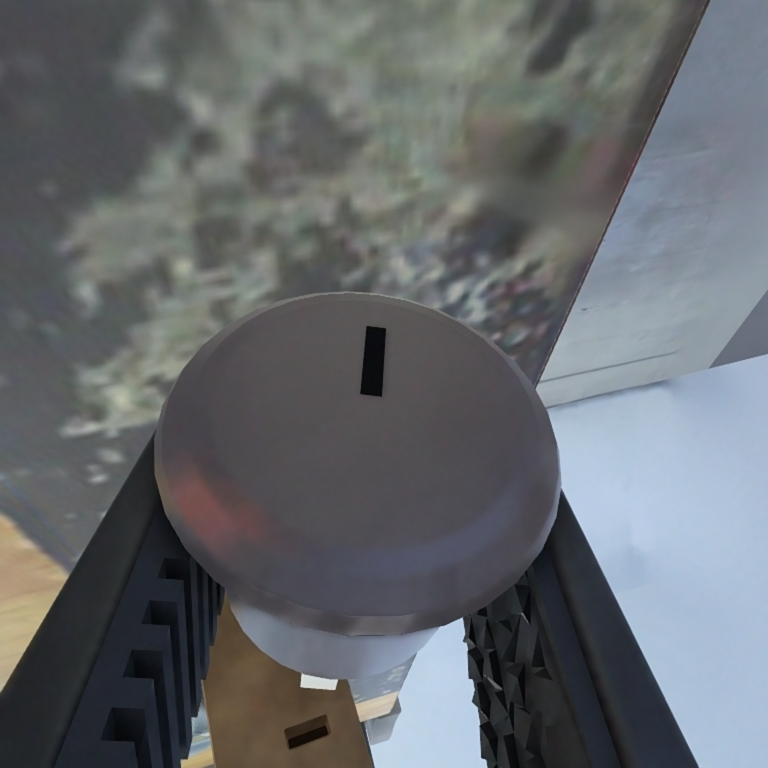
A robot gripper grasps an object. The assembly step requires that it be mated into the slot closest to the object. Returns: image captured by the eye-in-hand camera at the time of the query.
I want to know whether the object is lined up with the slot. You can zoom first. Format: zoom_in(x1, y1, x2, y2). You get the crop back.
zoom_in(200, 578, 390, 768)
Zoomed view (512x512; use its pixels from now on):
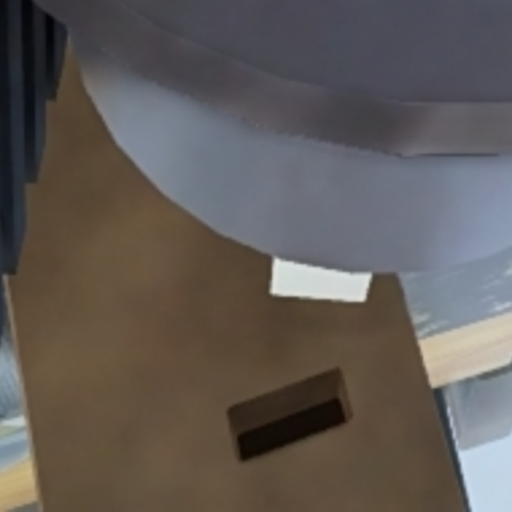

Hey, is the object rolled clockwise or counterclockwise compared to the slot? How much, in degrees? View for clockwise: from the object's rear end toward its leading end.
Clockwise, 22.2 deg

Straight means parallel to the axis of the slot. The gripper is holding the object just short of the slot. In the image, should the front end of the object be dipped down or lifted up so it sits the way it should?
up

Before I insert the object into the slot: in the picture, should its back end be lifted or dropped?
Dropped

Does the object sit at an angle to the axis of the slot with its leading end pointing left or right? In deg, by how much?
Left, 3.0 deg

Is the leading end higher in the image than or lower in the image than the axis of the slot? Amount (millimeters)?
Higher, 8.2 mm

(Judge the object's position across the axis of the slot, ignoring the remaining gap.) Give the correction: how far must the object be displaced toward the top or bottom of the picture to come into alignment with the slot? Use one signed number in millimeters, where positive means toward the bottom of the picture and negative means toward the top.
+8.2 mm

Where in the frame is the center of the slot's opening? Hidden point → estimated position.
[289, 414]

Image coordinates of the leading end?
[319, 284]

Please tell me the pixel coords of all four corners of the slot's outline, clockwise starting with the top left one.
[224, 408], [340, 365], [354, 419], [237, 464]

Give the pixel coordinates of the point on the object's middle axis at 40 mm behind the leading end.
[354, 95]

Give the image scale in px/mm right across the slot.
13.4

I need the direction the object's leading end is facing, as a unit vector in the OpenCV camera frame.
[-0.13, 0.65, 0.75]

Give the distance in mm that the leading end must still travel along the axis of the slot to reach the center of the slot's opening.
Unclear when looking along the axis: roughly 1 to 16 mm. A side view would settle it.

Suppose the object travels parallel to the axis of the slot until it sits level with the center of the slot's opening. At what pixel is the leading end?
[319, 293]

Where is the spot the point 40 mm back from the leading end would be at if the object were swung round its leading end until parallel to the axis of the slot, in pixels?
[314, 147]

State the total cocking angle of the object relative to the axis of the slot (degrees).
5.2 deg
